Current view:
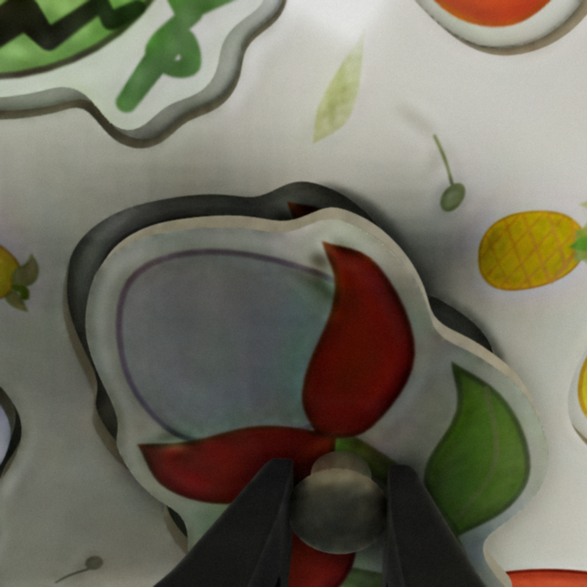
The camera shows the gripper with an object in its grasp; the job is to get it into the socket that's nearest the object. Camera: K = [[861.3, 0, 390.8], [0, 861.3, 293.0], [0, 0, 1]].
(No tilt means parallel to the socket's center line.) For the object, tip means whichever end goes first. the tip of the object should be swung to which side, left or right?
left
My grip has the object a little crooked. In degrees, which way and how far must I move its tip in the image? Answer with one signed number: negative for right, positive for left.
10°
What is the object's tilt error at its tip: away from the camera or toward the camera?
The tip is off by 3° away from the camera.
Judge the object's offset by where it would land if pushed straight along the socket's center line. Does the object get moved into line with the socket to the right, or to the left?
left
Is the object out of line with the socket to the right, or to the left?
right
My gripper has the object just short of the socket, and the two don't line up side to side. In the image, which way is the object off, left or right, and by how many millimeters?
Right, 3.3 mm
